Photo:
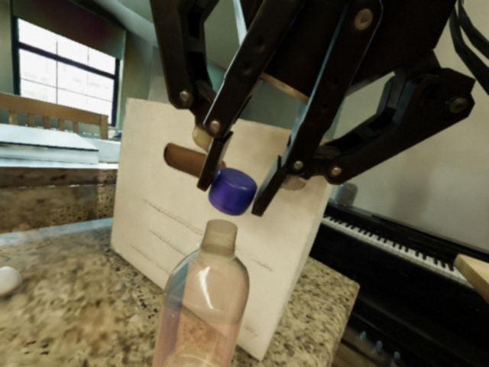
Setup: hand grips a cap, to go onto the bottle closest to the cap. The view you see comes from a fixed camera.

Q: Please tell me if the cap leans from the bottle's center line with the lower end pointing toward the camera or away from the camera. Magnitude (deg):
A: Away, 12 degrees

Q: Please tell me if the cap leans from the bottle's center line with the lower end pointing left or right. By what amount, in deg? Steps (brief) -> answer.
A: Lower end at (227, 202)
20 mm back along its center line: (238, 179)
If it were straight, that would be at (232, 176)
The difference has a component of 6.3 px right
At about 1.45 px/mm, that's 6.3 / 1.45 = 4.3 mm
Its top leans asin(4.3 / 20) = 12° that way, so its lower end points left
=> Left, 12 degrees

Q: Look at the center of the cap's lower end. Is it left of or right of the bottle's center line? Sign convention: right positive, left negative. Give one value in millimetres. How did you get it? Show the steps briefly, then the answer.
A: Lower end at (227, 202), bottle at (222, 225)
Gap along the axis ≈ 18.4 mm
Pushed straight on, it lands at (222, 225)
Its miss has a component of 0.2 px left
Scale that way ≈ 1.35 px/mm
Offset = 0.2 / 1.35 = 0.1 mm
=> -0.1

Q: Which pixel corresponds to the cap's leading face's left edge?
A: (207, 194)

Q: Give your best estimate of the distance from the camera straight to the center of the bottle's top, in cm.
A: 14.6 cm

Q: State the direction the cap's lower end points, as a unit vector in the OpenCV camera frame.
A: [-0.42, 0.82, 0.39]

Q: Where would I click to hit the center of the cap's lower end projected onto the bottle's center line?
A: (227, 202)
